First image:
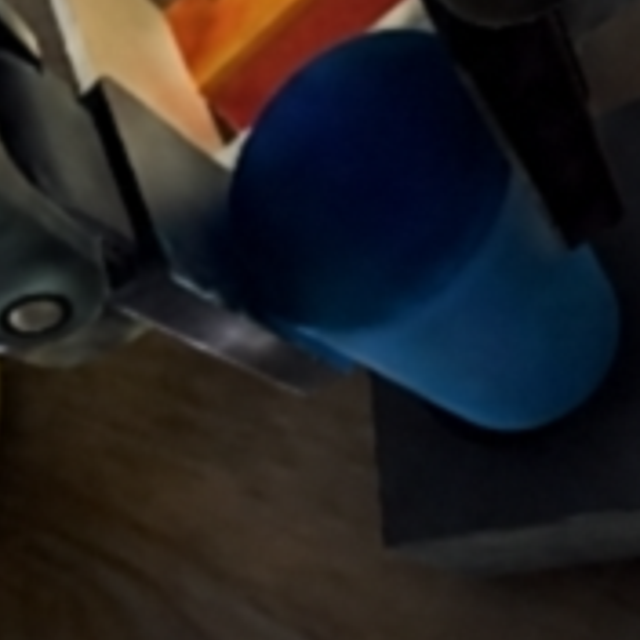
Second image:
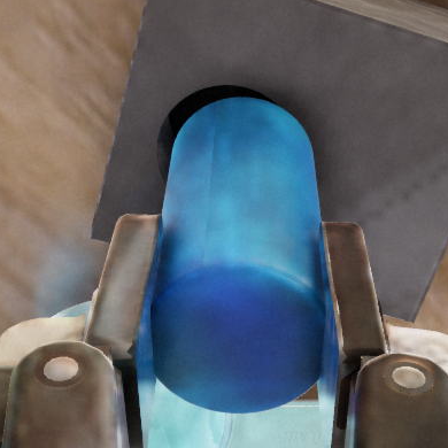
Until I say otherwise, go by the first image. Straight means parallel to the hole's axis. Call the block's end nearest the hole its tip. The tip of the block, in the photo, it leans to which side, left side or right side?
left
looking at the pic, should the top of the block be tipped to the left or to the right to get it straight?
left
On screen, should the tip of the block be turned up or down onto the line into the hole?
down
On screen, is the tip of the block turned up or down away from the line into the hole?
up
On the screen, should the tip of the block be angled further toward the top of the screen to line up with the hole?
No
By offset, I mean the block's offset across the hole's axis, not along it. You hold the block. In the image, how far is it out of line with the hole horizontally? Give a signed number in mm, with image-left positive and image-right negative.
-3 mm
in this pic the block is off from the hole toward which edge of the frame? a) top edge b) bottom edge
a
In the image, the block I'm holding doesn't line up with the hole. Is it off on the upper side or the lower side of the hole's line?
upper
